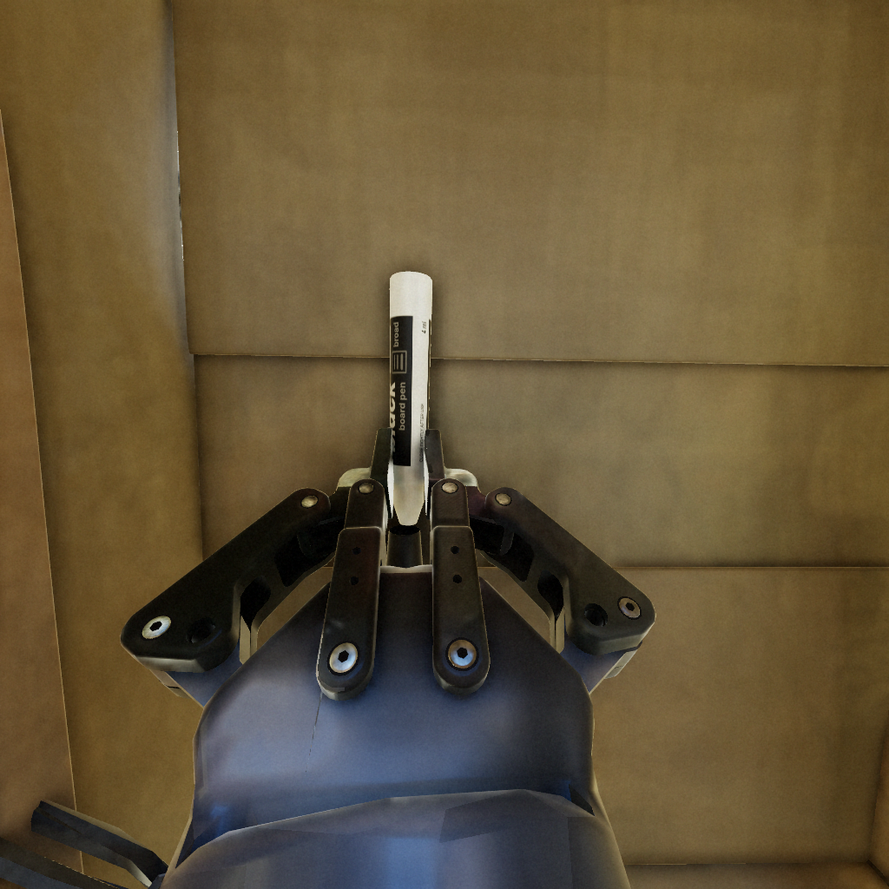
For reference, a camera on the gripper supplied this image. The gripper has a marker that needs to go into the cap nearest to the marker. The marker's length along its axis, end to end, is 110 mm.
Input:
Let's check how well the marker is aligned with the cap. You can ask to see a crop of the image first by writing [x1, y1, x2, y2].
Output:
[340, 420, 500, 580]
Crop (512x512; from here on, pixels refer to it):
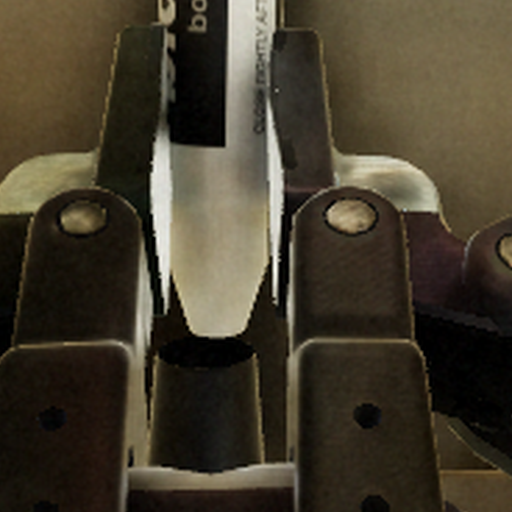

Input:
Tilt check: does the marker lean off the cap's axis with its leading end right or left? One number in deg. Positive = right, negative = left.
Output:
0

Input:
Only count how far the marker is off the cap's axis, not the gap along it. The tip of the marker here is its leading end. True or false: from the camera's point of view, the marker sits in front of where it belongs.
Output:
True

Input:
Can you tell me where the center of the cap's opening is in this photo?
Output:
(206, 353)

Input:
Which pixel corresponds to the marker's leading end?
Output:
(217, 328)

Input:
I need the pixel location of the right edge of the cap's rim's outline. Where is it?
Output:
(254, 352)

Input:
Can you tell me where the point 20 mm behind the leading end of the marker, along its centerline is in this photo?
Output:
(219, 194)

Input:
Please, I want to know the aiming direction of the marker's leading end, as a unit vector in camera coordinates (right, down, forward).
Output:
[-0.02, 0.99, 0.12]

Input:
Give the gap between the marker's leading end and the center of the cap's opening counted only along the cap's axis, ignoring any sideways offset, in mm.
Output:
4.7

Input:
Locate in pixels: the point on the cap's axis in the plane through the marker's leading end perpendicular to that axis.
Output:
(206, 323)

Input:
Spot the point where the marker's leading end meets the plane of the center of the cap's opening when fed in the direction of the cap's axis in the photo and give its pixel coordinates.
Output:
(217, 359)
